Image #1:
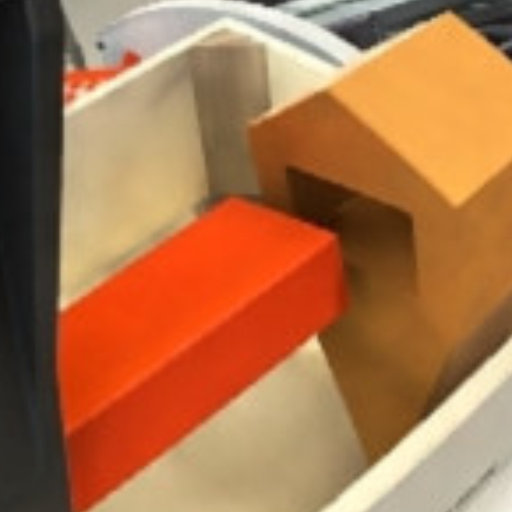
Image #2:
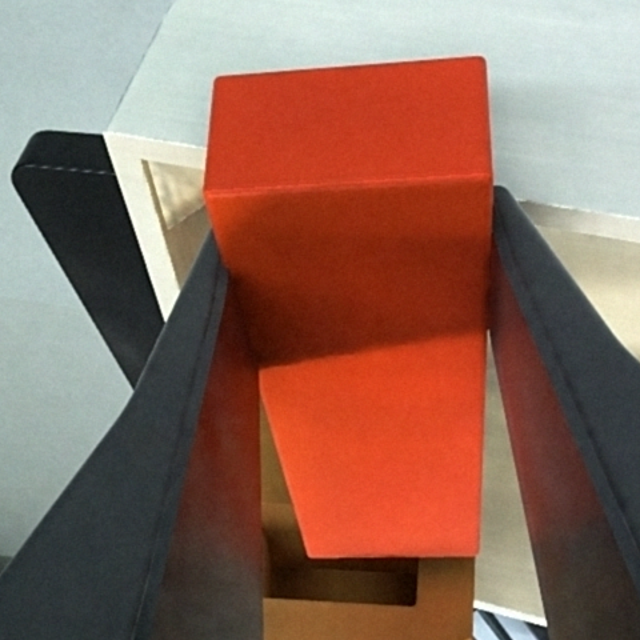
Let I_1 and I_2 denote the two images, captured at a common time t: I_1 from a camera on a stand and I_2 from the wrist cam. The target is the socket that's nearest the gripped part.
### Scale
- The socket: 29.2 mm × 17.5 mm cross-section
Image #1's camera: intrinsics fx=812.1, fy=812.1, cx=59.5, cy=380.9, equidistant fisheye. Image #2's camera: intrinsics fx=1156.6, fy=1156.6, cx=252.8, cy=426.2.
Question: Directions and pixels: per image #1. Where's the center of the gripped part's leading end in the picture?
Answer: (291, 248)
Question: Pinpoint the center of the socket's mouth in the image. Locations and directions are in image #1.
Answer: (350, 228)
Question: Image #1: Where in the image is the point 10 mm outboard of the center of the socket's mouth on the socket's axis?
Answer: (312, 257)
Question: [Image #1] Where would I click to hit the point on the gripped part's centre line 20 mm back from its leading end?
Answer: (211, 306)
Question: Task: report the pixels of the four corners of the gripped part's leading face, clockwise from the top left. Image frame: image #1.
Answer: (232, 194), (338, 232), (352, 307), (251, 261)
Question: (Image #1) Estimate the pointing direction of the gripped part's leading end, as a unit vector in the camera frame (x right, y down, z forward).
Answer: [0.80, -0.56, 0.21]
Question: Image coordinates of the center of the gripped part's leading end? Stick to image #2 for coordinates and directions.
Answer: (392, 513)
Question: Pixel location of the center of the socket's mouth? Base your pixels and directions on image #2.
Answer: (331, 552)
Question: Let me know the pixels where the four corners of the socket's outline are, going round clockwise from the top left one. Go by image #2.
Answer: (252, 502), (421, 509), (416, 606), (239, 596)
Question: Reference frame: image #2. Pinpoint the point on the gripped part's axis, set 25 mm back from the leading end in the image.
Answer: (383, 441)
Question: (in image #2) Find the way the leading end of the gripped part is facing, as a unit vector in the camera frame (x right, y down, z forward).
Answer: [0.15, 0.48, 0.86]
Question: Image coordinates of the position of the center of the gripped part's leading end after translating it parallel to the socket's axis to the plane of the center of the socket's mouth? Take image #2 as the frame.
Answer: (394, 529)
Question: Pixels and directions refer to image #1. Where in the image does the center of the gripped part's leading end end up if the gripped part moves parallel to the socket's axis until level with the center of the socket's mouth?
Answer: (313, 231)
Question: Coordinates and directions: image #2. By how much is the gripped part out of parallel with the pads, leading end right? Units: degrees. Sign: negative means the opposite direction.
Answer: -0.5
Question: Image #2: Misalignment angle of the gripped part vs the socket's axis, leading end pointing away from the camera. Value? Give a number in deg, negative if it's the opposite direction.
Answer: 1.0
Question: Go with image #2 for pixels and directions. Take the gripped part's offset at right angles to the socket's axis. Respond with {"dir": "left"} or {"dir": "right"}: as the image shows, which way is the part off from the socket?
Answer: {"dir": "right"}
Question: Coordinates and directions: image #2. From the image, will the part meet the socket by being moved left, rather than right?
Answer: Yes
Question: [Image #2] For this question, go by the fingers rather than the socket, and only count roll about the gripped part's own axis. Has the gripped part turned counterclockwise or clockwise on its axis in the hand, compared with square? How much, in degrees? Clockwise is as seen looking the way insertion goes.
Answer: 5.0° clockwise
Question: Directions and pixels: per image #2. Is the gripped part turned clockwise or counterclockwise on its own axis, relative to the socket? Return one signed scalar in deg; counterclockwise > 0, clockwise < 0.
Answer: 3.7
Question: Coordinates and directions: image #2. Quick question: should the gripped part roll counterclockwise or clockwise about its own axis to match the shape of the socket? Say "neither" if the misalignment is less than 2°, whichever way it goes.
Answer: clockwise
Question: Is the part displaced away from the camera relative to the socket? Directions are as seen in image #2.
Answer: Yes
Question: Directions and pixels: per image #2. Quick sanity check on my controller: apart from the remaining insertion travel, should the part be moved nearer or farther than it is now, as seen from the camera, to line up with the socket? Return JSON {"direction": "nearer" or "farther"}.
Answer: {"direction": "nearer"}
